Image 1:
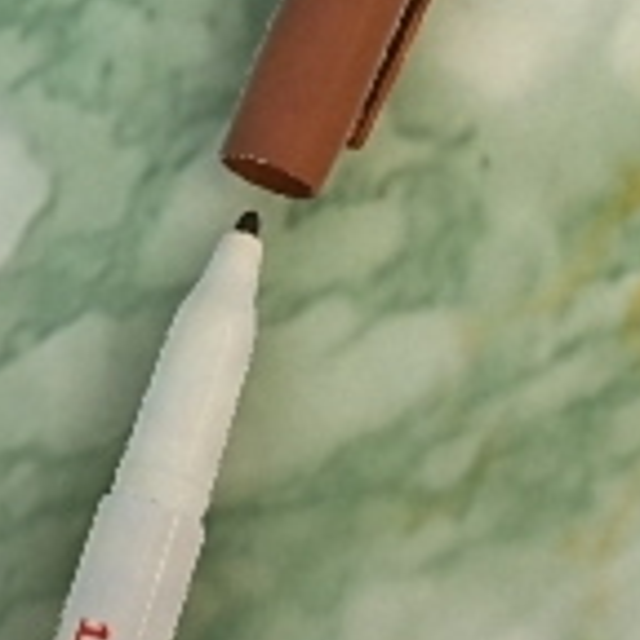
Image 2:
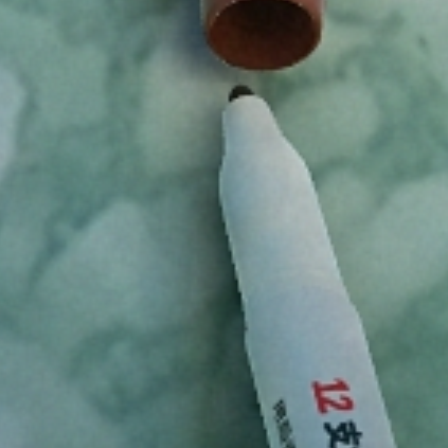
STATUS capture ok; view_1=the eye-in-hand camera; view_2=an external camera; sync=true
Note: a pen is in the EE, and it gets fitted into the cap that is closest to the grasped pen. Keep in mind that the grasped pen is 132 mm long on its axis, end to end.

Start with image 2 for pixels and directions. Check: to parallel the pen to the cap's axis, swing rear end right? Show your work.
Leading end at (239, 87)
30 mm back along its center line: (296, 309)
If it were straight, that would be at (242, 346)
The difference has a component of 55.1 px right
At about 11.68 px/mm, that's 55.1 / 11.68 = 4.7 mm
Its rear end leans asin(4.7 / 30) = 9° that way, so its leading end points left
Answer: No
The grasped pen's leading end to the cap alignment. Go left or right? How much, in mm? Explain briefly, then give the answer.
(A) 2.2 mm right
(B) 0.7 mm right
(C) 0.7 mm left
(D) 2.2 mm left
Leading end at (239, 87), cap at (263, 33)
Gap along the axis ≈ 2.5 mm
Pushed straight in, it lands at (239, 66)
Its miss has a component of 24.6 px left
Scale that way ≈ 11.22 px/mm
Offset = 24.6 / 11.22 = 2.2 mm
Answer: A
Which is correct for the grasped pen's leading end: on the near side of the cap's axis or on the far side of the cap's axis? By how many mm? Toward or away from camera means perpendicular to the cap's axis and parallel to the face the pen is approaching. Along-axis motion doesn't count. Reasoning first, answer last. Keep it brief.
Image 2: leading end at (239, 87), cap at (263, 33)
Image 1: leading end at (253, 210), cap at (267, 177)
Let g be the gap along the axis, d the offset away from image 2's camera, and s the offset to the right in image 2
s ≈ -2.2 mm
In image 2 it looks 4.8 mm out along the axis: 0.73 g + 0.68 d = 4.8
In image 1 it looks 3.7 mm out along the axis: 0.97 g + 0.22 d - 0.11 s = 3.7
Solving: g = 2.6 mm, d = 4.3 mm
Answer: Far side, 4.3 mm
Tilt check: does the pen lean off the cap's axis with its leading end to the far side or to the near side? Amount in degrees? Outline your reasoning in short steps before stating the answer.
Leading end at (239, 87)
30 mm back along its center line: (296, 309)
If it were straight, that would be at (242, 346)
The difference has a component of 30.3 px to the near side
At about 7.59 px/mm, that's 30.3 / 7.59 = 4.0 mm
Its rear end leans asin(4.0 / 30) = 8° that way, so its leading end points to the far side
Answer: Far side, 8°
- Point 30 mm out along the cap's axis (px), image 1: (145, 460)
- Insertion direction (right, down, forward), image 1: [0.40, -0.89, 0.21]
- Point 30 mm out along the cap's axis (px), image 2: (267, 290)
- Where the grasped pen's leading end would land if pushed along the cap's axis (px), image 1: (262, 188)
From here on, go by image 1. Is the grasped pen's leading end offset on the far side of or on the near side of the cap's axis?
Far side
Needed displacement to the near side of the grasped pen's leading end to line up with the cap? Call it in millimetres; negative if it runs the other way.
4.9
